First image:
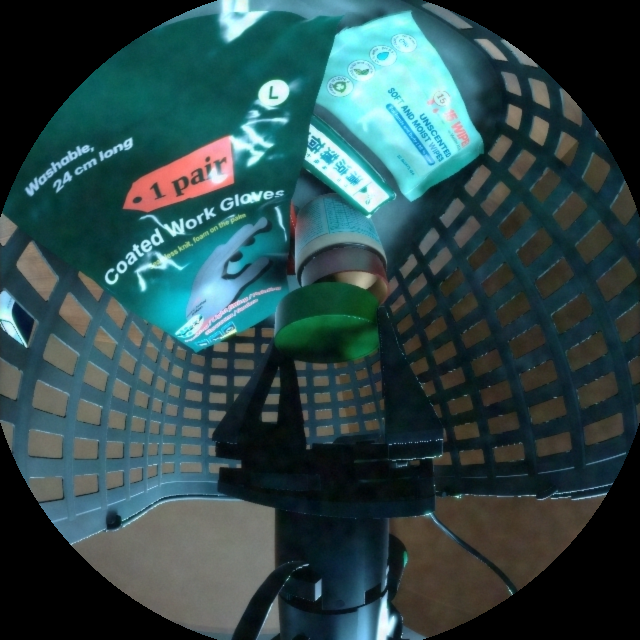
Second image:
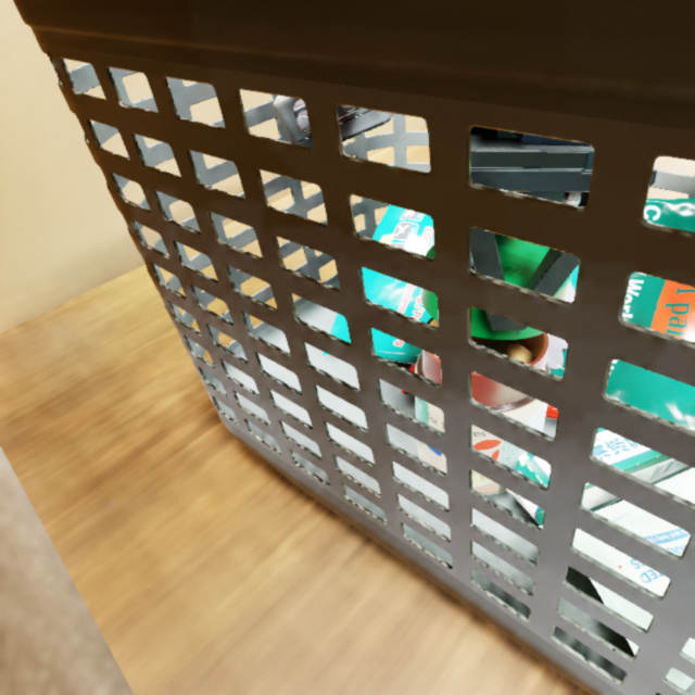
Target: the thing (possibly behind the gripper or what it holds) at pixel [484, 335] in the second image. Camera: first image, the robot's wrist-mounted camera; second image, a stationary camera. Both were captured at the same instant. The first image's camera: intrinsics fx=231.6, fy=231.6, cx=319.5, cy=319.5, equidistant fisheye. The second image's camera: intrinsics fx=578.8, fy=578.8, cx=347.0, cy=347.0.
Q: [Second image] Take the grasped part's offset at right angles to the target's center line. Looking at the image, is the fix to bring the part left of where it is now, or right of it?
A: The fix is to bring it left.
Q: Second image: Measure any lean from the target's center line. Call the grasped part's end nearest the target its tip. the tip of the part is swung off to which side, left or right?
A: left
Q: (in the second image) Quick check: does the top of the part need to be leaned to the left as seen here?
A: Yes.
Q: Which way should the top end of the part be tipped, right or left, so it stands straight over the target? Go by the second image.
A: It should be tipped left.
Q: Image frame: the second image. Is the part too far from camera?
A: Yes
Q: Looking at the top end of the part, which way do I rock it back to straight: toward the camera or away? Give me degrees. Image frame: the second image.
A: Toward the camera, 3°
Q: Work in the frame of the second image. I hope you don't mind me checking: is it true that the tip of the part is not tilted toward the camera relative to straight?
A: No
